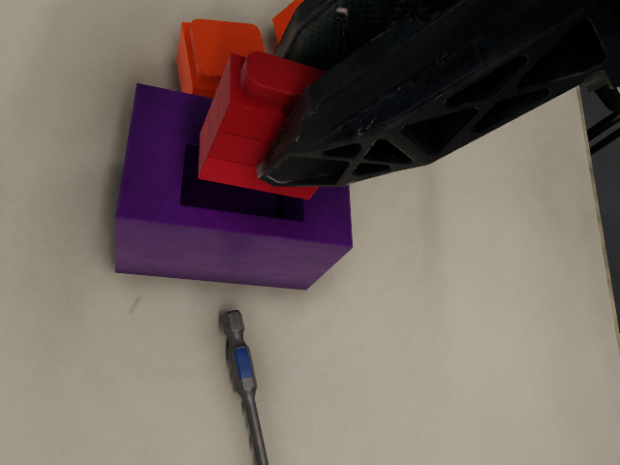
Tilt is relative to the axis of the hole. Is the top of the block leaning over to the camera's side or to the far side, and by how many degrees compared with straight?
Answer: To the far side, 8 degrees.
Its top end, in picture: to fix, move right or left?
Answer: left
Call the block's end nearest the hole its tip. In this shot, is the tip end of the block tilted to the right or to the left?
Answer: It's tilted to the left.
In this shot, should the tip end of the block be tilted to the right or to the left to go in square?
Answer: It should be tilted to the right.
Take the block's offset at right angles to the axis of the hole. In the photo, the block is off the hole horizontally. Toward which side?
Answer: The right side
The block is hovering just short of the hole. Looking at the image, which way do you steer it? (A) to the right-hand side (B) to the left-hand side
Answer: B
